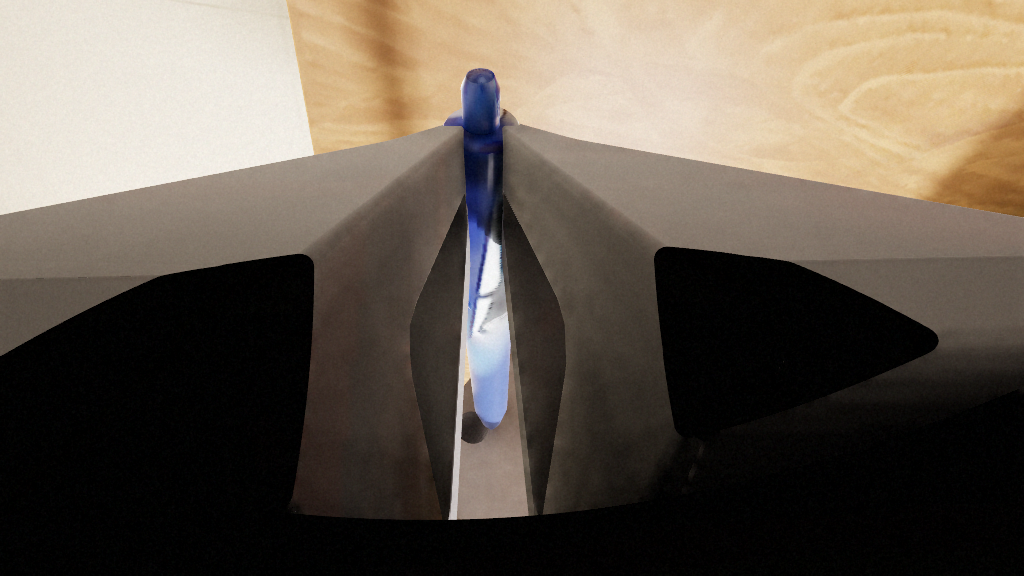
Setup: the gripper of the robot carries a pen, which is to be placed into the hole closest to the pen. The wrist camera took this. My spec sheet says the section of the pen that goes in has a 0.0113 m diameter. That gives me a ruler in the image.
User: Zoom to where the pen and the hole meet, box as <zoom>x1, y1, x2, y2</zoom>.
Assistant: <zoom>430, 340, 570, 480</zoom>
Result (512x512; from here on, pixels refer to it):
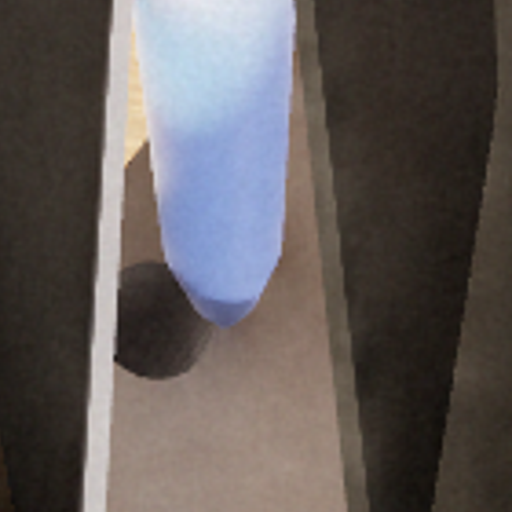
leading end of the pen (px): [225, 316]
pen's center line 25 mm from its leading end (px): [222, 222]
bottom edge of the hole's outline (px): [152, 379]
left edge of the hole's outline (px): [95, 312]
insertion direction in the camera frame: [-0.28, 0.59, 0.76]
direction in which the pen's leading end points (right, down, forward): [-0.02, 0.58, 0.81]
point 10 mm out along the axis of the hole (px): [177, 282]
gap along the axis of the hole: 0.5 mm
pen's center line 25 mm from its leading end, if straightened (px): [291, 218]
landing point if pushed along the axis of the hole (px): [224, 318]

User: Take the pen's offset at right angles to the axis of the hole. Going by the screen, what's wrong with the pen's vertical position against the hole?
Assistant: It's high

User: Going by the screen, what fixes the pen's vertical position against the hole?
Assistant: Bring it lower

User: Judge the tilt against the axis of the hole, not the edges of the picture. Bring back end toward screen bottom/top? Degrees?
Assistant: Toward screen top, 1.9°

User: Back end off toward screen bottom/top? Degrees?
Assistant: Toward screen bottom, 1.9°

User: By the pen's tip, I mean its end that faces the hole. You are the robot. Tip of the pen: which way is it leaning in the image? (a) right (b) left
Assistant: a

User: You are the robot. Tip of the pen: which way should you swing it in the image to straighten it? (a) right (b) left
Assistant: b

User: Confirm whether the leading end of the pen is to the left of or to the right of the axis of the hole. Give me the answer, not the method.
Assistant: right

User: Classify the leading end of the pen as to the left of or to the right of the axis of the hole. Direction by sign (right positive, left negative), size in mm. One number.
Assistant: 7.2
